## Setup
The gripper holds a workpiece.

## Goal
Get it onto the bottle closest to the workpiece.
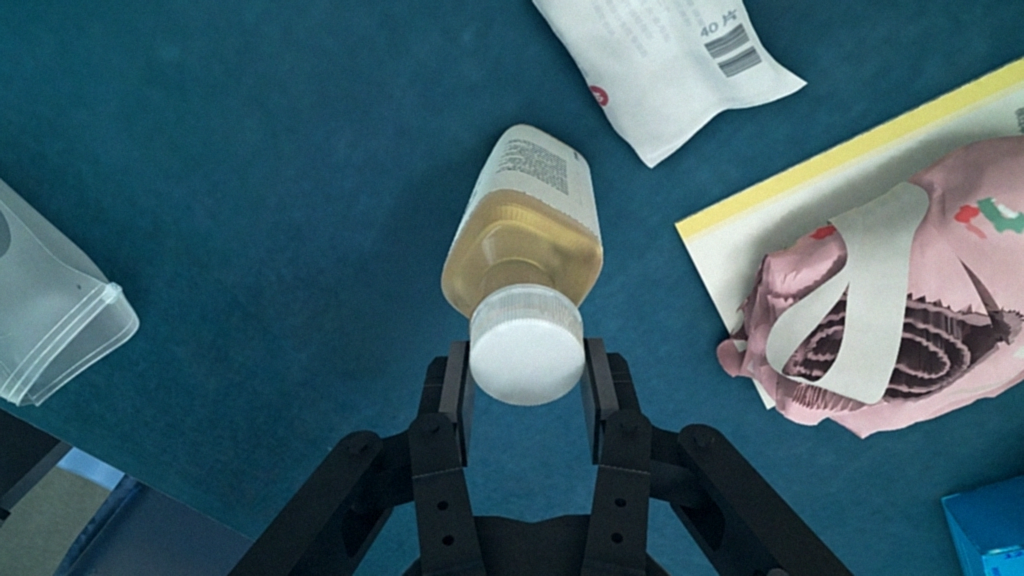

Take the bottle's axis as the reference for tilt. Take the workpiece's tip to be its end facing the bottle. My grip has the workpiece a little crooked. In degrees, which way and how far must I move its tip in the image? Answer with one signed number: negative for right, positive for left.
-4.0°
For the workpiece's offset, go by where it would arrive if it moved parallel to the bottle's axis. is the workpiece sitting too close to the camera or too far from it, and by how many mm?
too close to the camera, 5 mm
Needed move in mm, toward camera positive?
-5 mm
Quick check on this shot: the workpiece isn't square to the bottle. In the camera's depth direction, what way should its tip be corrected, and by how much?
Away from the camera, 5.0°
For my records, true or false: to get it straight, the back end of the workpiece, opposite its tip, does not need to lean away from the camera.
True
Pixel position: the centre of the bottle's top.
[513, 328]
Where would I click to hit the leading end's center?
[526, 329]
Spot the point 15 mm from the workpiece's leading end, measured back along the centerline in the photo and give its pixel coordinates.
[526, 359]
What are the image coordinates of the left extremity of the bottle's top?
[468, 323]
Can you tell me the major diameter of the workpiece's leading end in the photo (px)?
112 px
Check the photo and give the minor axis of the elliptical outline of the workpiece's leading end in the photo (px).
88 px
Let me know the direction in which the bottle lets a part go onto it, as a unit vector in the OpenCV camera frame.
[0.07, -0.48, 0.88]
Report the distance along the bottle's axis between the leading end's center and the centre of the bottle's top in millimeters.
8 mm
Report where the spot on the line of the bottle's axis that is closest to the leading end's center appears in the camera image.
[511, 340]
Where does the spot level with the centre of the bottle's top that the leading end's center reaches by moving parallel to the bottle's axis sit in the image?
[527, 318]
